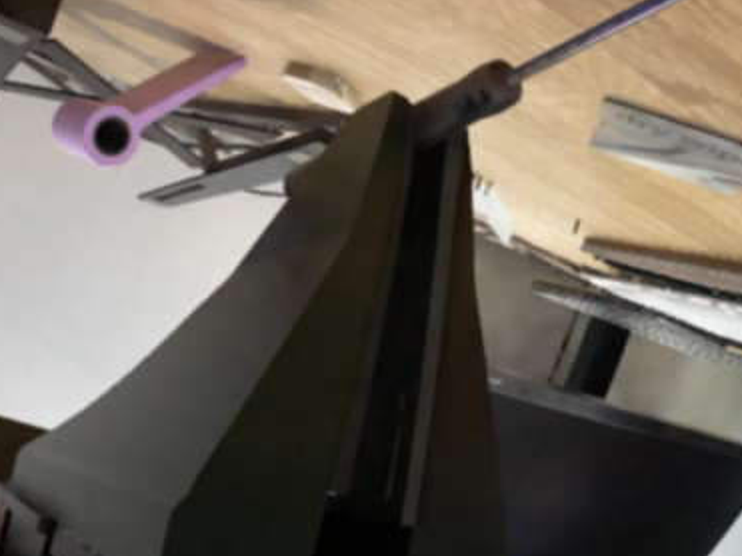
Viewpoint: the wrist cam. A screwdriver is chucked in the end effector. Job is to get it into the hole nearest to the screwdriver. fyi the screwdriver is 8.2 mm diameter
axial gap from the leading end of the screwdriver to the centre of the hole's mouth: 127.3 mm
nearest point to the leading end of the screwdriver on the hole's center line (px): (322, 205)

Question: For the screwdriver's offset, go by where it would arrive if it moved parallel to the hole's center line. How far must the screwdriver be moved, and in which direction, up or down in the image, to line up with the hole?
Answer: 1.8 mm down

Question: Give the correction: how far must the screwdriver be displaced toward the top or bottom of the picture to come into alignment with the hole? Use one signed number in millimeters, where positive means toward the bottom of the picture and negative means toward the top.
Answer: +1.8 mm
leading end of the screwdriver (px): (297, 188)

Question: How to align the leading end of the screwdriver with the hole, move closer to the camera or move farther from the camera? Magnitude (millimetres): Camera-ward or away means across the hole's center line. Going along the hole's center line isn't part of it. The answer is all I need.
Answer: farther, 7.4 mm
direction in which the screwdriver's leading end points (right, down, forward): [-0.53, 0.28, 0.80]
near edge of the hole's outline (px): (96, 131)

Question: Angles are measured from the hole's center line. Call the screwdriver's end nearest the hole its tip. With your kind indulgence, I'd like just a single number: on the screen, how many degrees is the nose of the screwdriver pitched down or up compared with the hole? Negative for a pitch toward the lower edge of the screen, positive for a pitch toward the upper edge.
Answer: -26°
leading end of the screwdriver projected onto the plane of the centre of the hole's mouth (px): (95, 125)
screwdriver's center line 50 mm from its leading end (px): (474, 98)
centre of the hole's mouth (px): (112, 136)
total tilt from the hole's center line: 26°
